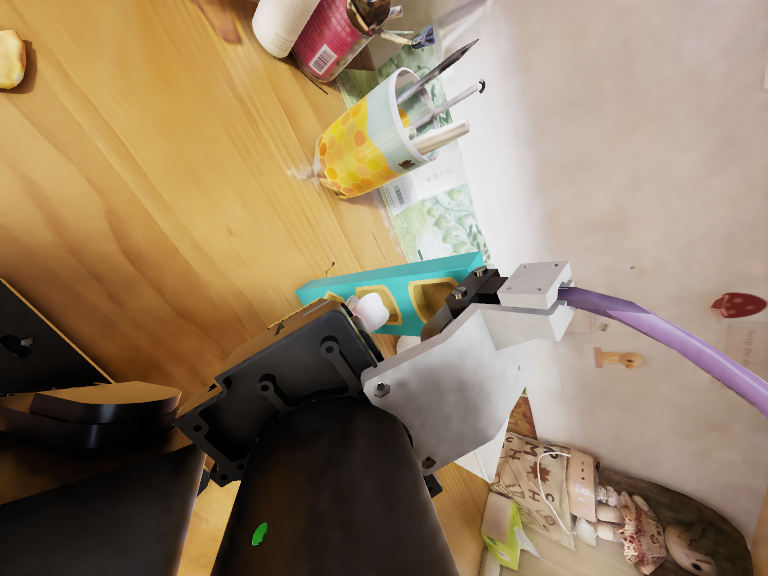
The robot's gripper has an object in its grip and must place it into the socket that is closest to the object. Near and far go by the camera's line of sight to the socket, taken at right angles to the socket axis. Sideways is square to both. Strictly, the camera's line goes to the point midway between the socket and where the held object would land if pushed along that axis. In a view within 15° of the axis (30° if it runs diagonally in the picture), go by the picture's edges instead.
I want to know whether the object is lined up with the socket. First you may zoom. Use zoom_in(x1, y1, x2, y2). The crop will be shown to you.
zoom_in(330, 260, 430, 360)
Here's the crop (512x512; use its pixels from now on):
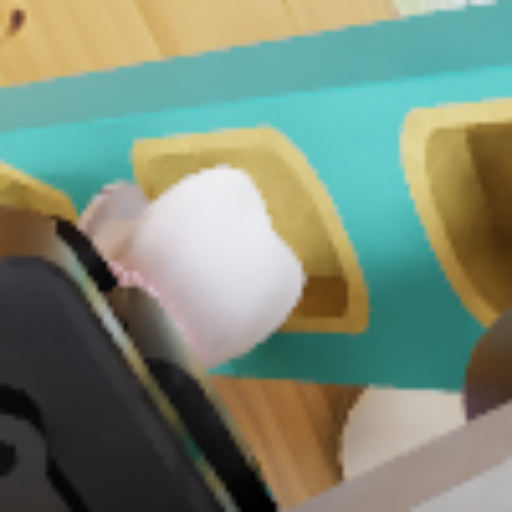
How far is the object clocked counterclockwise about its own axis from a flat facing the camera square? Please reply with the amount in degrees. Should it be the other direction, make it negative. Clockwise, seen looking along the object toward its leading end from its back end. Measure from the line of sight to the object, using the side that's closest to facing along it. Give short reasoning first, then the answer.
Across its leading end, its midline runs from (182, 171) to (250, 284)
Square to the camera, that would run from (168, 178) to (266, 279)
So it's rolled about 24° clockwise
Final answer: -24
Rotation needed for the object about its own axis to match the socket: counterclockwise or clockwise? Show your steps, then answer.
Across its leading end, its midline runs from (182, 171) to (250, 284)
Matched to the socket, that would run from (186, 171) to (246, 284)
So it's rolled about 5° counterclockwise
Final answer: Clockwise
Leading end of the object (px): (217, 228)
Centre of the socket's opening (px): (246, 235)
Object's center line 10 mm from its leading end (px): (178, 266)
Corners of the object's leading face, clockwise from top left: (126, 179), (245, 161), (315, 282), (192, 286)
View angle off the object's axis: 58°
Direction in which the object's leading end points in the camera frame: [0.58, -0.55, 0.60]
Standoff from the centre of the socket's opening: 4.8 mm
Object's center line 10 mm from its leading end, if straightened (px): (180, 263)
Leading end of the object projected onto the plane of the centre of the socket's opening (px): (234, 213)
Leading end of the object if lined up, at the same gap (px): (230, 251)
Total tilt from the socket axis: 5°
